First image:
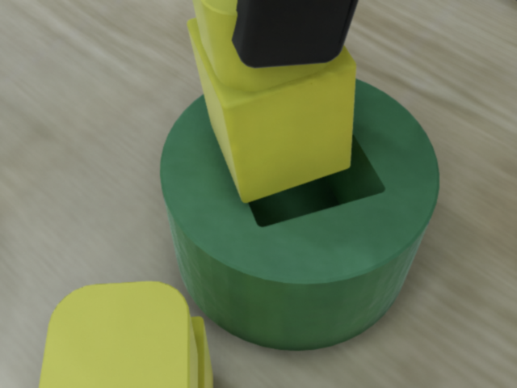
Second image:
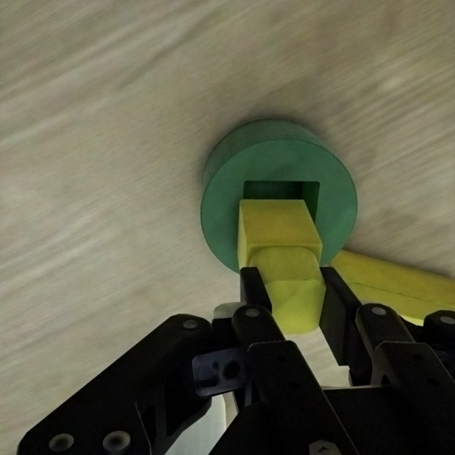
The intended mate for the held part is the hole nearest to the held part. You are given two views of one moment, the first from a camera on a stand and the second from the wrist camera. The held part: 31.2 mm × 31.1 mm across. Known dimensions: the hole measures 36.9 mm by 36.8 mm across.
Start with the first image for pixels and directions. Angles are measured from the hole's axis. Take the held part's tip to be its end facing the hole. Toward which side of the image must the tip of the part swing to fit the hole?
Left
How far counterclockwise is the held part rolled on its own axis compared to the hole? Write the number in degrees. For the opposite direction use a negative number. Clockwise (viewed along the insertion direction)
-0.1
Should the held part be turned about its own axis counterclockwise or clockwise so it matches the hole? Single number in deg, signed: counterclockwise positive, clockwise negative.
0.1
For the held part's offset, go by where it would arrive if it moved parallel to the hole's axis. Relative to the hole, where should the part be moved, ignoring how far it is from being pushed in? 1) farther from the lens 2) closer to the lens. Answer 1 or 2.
2
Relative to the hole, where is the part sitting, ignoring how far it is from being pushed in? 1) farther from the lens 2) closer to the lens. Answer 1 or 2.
1
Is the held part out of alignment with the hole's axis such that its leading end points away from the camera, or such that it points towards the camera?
away
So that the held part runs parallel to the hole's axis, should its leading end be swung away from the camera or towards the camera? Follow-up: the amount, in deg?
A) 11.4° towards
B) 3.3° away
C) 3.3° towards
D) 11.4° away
C
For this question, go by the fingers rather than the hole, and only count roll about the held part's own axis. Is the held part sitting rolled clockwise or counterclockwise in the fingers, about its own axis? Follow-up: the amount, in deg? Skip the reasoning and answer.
0.0°
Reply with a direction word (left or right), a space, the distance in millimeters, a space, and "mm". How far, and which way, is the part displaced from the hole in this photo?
left 6.2 mm
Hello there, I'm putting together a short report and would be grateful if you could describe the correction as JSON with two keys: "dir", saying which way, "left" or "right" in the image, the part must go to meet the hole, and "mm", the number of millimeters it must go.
{"dir": "right", "mm": 6.2}
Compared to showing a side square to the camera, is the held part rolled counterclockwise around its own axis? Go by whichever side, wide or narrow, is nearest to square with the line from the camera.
yes
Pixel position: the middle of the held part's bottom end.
[278, 144]
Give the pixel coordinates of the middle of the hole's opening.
[299, 159]
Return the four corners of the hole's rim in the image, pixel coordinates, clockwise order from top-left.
[217, 129], [333, 100], [387, 191], [258, 228]
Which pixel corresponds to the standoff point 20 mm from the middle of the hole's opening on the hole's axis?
[303, 108]
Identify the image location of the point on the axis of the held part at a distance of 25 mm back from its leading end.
[271, 80]
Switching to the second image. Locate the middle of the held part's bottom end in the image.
[269, 226]
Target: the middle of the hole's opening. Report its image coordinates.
[279, 216]
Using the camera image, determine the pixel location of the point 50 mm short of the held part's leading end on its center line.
[286, 293]
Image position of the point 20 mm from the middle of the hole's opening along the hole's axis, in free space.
[285, 234]
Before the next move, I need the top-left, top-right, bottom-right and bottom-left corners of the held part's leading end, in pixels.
[239, 198], [304, 199], [297, 252], [237, 252]
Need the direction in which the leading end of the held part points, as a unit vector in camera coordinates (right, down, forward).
[-0.05, -0.53, 0.84]
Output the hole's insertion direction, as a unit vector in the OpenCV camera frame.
[-0.04, -0.44, 0.90]
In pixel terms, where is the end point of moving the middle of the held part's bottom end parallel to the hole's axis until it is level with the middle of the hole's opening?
[268, 224]
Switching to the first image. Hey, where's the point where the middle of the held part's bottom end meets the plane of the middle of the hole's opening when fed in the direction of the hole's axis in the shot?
[277, 150]
